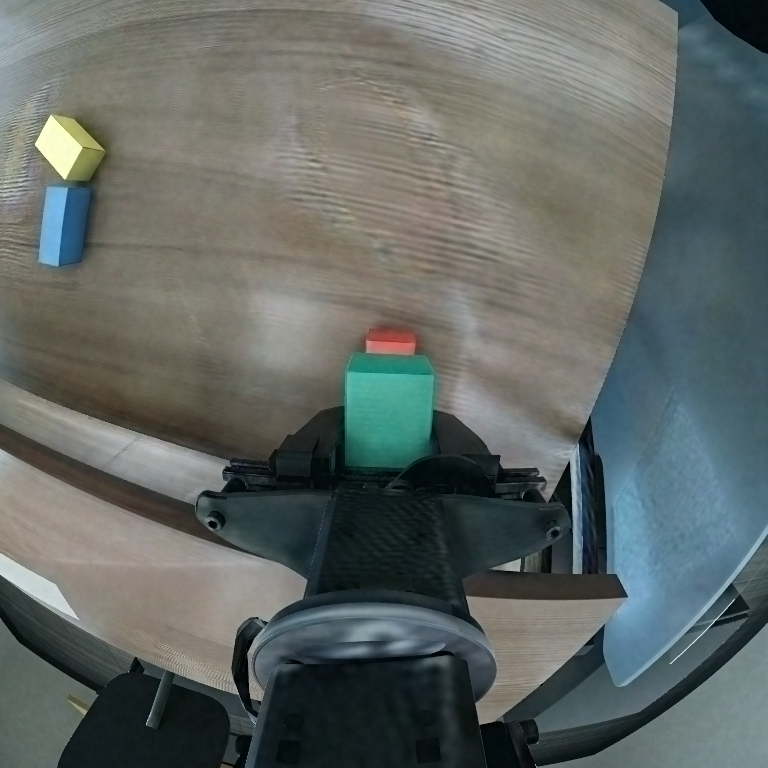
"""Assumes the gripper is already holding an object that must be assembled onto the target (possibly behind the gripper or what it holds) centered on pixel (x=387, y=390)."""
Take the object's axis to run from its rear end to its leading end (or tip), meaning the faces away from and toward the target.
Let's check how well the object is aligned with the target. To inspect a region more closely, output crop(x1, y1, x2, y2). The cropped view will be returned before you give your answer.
crop(250, 280, 550, 580)
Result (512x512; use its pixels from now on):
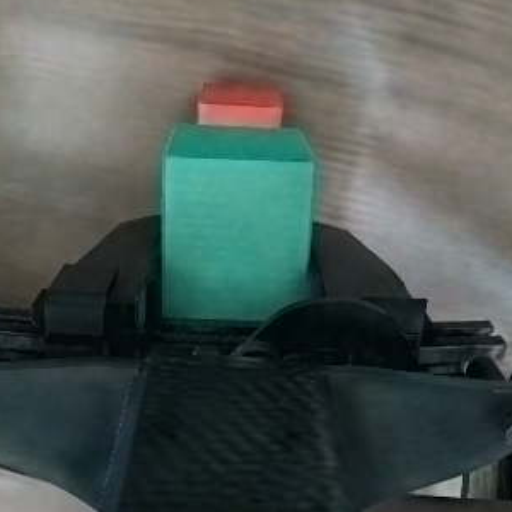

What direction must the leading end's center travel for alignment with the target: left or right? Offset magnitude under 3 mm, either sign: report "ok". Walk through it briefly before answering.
Leading end at (233, 247), target at (235, 188)
Gap along the axis ≈ 70.6 mm
Pushed straight on, it lands at (238, 152)
Its miss has a component of 1.3 px right
Scale that way ≈ 2.89 px/mm
Offset = 1.3 / 2.89 = 0.4 mm
Answer: ok

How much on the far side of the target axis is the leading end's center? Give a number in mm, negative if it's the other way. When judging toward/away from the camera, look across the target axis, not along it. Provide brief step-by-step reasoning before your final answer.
Leading end at (233, 247), target at (235, 188)
Gap along the axis ≈ 70.6 mm
Pushed straight on, it lands at (238, 152)
Its miss has a component of 35.9 px towards the camera
Scale that way ≈ 2.71 px/mm
Offset = 35.9 / 2.71 = 13.2 mm
Answer: -13.2

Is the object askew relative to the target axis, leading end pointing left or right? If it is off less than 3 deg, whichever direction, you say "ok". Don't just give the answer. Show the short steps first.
Leading end at (233, 247)
20 mm back along its center line: (232, 283)
If it were straight, that would be at (230, 289)
The difference has a component of 1.6 px right
At about 4.67 px/mm, that's 1.6 / 4.67 = 0.3 mm
Its rear end leans asin(0.3 / 20) = 1° that way, so its leading end points left
Answer: ok

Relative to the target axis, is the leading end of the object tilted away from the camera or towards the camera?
away
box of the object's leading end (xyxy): [172, 122, 301, 354]
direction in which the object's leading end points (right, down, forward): [0.01, -0.29, 0.96]
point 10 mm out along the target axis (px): (234, 199)
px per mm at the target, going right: 2.9
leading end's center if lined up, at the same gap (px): (228, 293)
